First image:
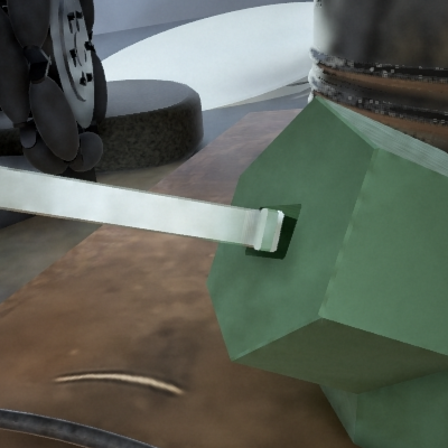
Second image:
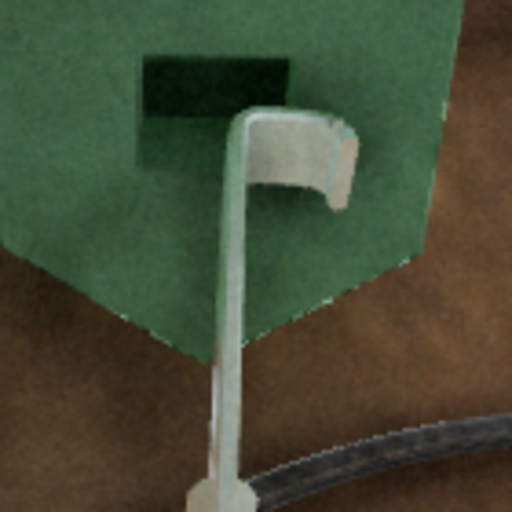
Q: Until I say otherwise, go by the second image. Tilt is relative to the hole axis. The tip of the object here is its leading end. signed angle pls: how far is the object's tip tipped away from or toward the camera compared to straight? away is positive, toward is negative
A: -9°
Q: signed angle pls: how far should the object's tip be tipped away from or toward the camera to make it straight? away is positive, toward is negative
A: +9°
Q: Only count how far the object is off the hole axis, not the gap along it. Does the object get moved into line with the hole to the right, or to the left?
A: left
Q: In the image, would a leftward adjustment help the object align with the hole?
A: Yes
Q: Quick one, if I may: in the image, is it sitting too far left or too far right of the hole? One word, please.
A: right
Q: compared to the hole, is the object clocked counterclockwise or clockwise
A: clockwise
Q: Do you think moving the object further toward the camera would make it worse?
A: No
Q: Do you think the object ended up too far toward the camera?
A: No
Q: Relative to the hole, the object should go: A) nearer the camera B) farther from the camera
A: A
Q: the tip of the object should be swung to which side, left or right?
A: left
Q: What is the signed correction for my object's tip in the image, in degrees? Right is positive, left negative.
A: -2°
